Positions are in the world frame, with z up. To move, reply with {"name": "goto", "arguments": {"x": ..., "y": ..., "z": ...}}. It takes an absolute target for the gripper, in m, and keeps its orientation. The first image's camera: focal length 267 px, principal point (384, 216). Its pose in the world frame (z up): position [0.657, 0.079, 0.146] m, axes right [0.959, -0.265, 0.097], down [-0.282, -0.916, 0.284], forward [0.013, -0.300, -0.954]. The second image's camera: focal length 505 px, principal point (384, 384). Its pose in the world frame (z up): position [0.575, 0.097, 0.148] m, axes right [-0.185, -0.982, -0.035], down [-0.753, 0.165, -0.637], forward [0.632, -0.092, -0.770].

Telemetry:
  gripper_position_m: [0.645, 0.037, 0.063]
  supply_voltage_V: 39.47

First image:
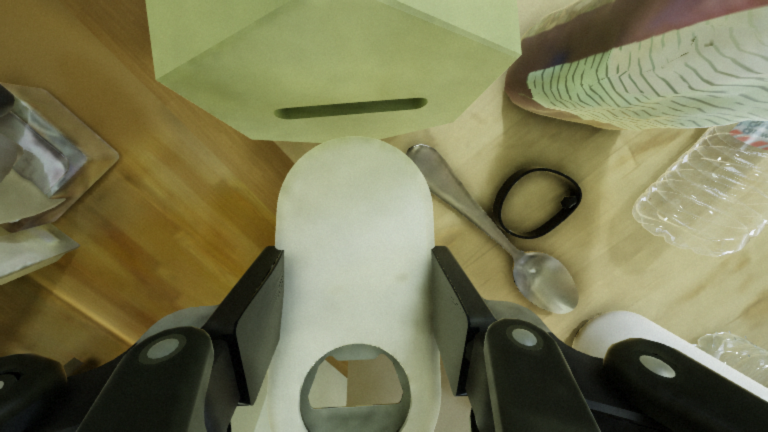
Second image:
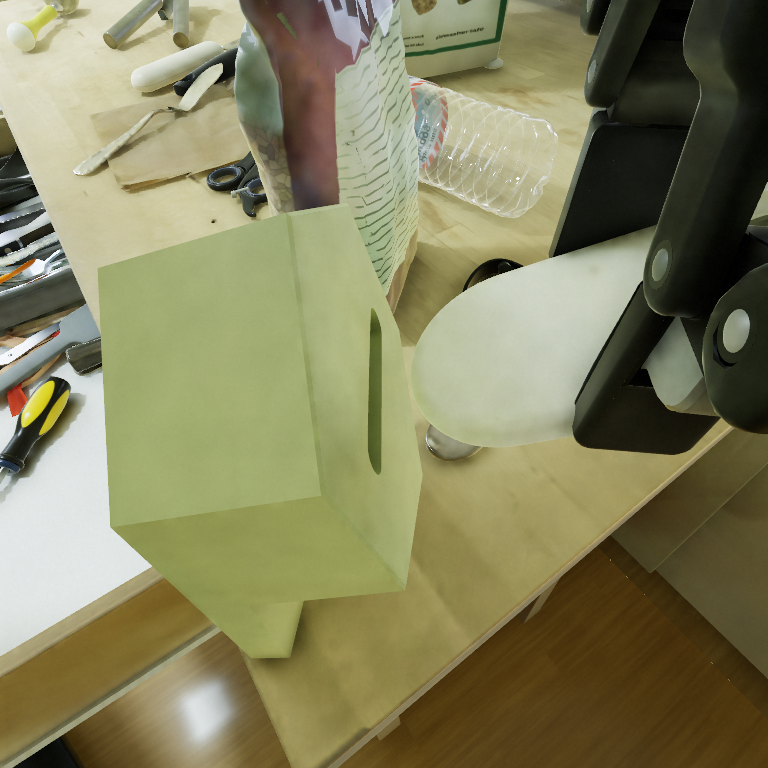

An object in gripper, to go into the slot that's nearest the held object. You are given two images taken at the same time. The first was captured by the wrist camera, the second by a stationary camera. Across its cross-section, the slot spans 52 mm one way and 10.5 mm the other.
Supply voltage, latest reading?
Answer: 39.47 V
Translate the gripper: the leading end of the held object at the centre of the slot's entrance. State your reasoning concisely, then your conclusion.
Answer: Now at [0.645, 0.037, 0.063]
Move by [0.001, 0.009, -0.002]
x: 0.645 + 0.001 = 0.646
y: 0.037 + 0.009 = 0.046
z: 0.063 - 0.002 = 0.061
Answer: {"name": "goto", "arguments": {"x": 0.646, "y": 0.046, "z": 0.061}}
